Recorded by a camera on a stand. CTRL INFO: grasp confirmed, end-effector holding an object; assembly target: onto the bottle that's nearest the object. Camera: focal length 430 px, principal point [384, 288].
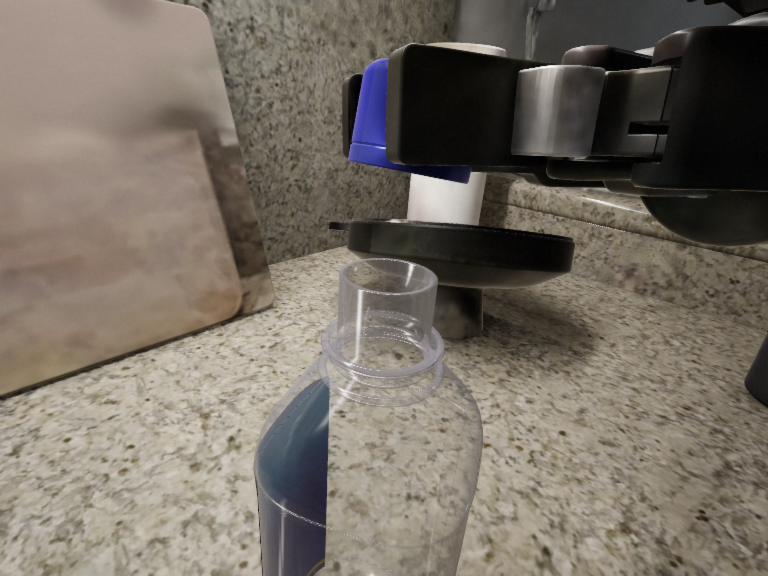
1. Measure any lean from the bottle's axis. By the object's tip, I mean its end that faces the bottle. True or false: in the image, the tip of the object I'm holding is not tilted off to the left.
False
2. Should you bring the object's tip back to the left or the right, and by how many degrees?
The right, 6°
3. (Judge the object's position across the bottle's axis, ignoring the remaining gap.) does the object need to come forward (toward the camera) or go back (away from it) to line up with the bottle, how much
forward, 10.0 mm
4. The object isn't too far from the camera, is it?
Yes, it is.
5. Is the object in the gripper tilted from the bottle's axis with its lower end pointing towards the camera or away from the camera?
Towards
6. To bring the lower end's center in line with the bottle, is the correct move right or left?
Left
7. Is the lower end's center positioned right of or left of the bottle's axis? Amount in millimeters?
2.6 mm right
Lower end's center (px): [407, 172]
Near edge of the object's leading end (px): [409, 173]
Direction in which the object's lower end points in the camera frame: [-0.18, 0.95, 0.26]
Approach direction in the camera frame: [-0.07, 0.91, 0.40]
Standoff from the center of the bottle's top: 24.3 mm
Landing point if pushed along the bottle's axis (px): [399, 262]
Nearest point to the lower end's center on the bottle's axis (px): [396, 178]
